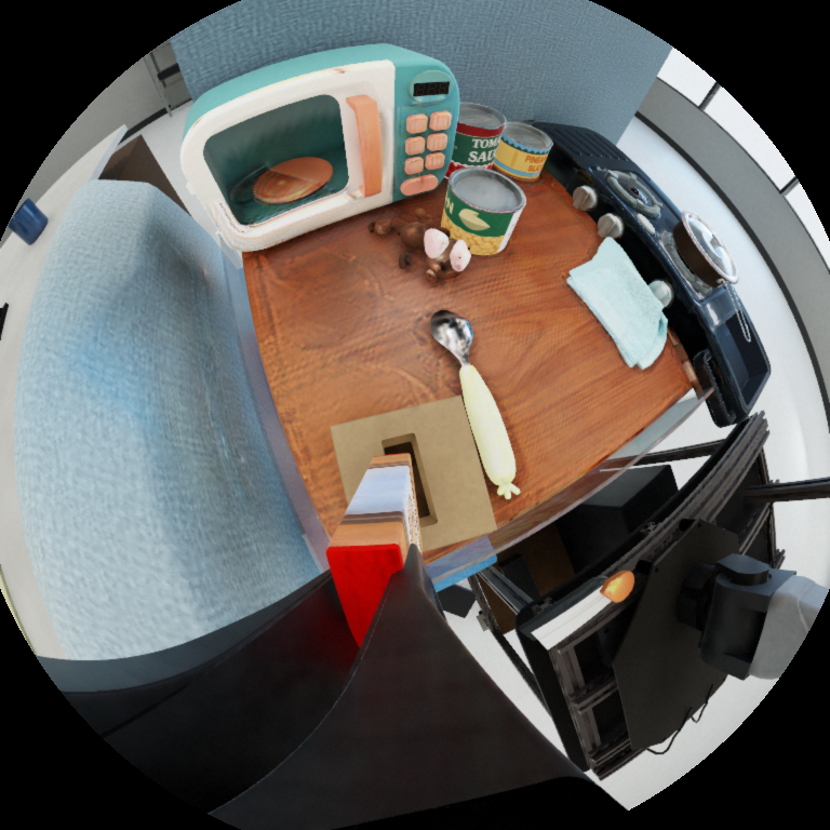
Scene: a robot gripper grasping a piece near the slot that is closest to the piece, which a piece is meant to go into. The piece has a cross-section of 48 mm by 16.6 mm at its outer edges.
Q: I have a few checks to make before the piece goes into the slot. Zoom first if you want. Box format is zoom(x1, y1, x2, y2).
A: zoom(260, 370, 520, 630)
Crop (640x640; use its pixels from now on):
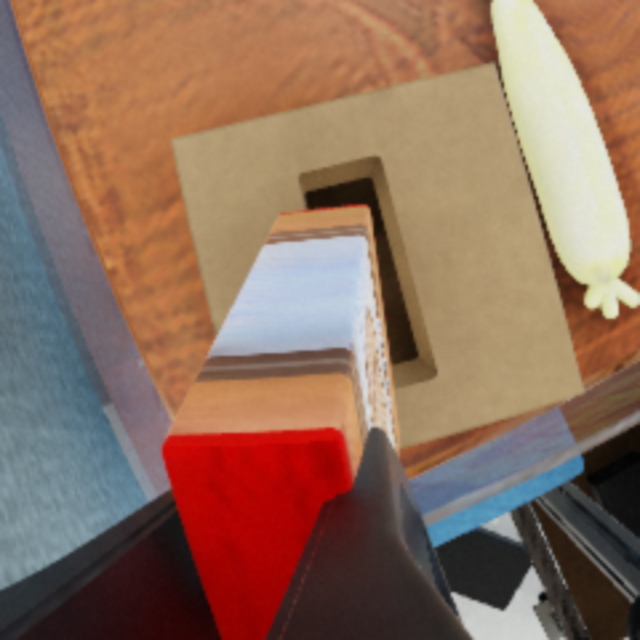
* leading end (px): (341, 328)
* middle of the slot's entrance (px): (367, 276)
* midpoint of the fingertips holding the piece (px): (305, 464)
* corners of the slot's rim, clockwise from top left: (296, 174), (380, 153), (439, 377), (354, 399)
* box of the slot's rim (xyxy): [296, 153, 439, 399]
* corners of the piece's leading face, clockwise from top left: (277, 211), (369, 202), (400, 431), (316, 437)
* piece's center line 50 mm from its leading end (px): (316, 489)
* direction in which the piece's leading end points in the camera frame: [0.02, -0.15, 0.99]

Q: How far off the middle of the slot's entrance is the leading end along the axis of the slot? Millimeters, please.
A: Unclear from nearly end-on: roughly 3 to 21 mm. A side view would help.
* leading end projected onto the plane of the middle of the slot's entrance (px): (340, 322)
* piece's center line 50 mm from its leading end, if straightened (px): (344, 359)

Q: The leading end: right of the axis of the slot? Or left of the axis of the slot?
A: left

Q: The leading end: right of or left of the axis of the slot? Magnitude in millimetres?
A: left, 5.6 mm

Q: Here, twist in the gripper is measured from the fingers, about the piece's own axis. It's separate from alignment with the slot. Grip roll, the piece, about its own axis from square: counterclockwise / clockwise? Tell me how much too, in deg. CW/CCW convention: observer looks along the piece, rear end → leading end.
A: clockwise, 9 deg

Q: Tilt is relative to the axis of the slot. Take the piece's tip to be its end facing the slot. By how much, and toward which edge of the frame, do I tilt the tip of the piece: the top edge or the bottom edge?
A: 21° toward the bottom edge

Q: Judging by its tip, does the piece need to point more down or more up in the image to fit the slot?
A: down

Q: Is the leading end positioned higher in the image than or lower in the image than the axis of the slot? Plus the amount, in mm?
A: lower, 9.7 mm

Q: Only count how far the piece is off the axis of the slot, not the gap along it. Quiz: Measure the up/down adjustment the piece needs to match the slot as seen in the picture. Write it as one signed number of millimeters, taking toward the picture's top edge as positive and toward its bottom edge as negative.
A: +9.7 mm

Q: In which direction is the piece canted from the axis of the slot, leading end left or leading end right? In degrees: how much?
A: right, 4 deg

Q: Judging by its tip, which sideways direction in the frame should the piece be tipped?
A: Left

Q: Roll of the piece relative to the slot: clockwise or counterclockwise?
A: clockwise
